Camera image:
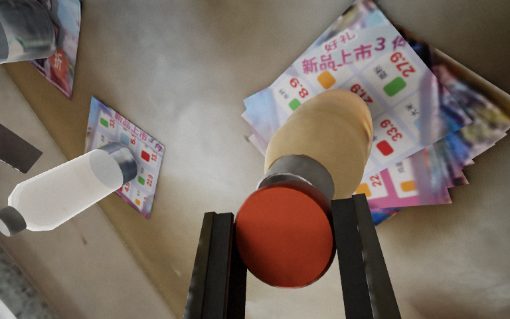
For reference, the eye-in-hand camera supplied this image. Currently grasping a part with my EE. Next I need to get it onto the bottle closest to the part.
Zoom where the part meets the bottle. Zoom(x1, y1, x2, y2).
zoom(210, 149, 380, 319)
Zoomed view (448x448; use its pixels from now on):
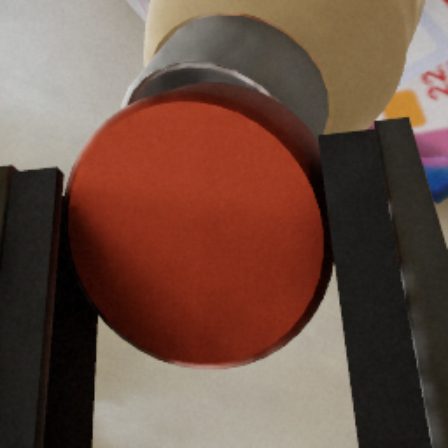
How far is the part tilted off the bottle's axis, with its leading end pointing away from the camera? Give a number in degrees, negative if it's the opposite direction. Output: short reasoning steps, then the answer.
If it were straight, the part would be seen about 43° from end-on
It's seen about 17° from end-on
Its tail end leans 43 - 17 = 26° closer to the camera, so its leading end points farther from the camera
Answer: 26
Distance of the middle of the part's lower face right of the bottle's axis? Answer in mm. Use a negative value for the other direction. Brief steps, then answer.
Leading end at (215, 201), bottle at (209, 145)
Gap along the axis ≈ 11.3 mm
Pushed straight on, it lands at (234, 162)
Its miss has a component of 29.9 px right
Scale that way ≈ 5.65 px/mm
Offset = 29.9 / 5.65 = 5.3 mm
Answer: 5.3
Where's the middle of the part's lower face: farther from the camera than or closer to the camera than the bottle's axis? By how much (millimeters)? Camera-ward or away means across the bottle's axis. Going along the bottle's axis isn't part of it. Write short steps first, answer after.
Leading end at (215, 201), bottle at (209, 145)
Gap along the axis ≈ 11.3 mm
Pushed straight on, it lands at (234, 162)
Its miss has a component of 3.2 px farther from the camera
Scale that way ≈ 4.31 px/mm
Offset = 3.2 / 4.31 = 0.7 mm
Answer: farther, 0.7 mm
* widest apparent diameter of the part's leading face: 246 px
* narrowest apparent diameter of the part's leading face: 228 px
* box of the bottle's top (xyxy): [118, 57, 309, 225]
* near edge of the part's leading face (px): (275, 99)
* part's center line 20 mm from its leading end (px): (188, 232)
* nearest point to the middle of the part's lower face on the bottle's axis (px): (188, 182)
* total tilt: 27°
